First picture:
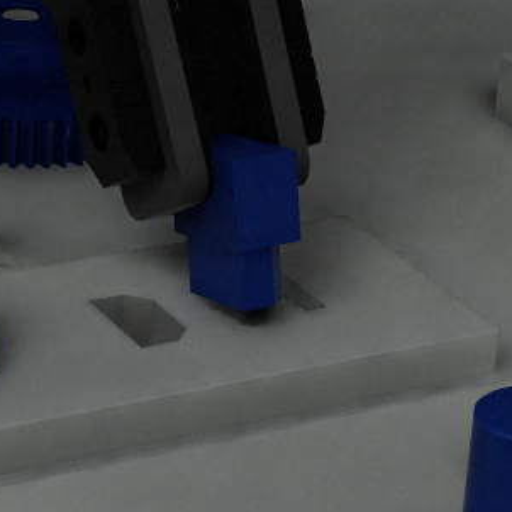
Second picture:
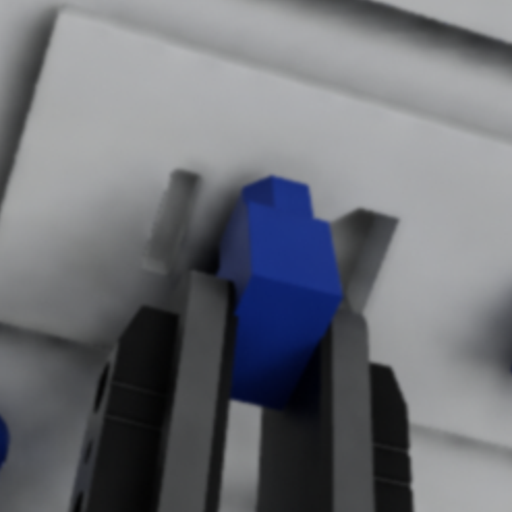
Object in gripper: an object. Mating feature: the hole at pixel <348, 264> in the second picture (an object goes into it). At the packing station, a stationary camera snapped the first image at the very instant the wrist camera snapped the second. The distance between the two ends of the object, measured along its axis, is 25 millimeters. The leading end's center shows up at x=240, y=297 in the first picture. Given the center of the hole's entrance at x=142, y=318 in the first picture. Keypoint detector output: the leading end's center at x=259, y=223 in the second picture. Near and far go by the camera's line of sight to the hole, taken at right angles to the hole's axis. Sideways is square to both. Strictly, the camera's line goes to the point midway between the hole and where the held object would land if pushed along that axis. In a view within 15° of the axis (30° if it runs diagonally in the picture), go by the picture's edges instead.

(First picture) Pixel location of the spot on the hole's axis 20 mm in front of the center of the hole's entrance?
x=149, y=206
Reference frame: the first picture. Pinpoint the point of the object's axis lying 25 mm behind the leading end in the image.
x=231, y=148
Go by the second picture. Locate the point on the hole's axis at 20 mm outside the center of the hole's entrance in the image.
x=378, y=330
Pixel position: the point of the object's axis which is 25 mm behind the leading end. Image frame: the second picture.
x=269, y=344
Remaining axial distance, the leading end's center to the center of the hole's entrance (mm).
3 mm
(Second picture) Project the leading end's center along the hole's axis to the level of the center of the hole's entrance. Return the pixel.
x=257, y=216
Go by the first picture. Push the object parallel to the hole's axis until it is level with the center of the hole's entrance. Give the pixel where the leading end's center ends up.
x=239, y=311
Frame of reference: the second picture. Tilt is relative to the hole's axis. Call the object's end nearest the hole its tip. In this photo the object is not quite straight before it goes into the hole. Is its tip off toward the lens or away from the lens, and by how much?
Toward the lens, 11°
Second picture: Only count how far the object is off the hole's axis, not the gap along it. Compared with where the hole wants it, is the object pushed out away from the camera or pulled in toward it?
Pulled in
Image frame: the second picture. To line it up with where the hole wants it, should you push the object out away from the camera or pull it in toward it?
Push out
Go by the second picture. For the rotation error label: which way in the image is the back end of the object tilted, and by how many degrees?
Left, 8°
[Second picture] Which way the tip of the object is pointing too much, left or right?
It points too much to the right.
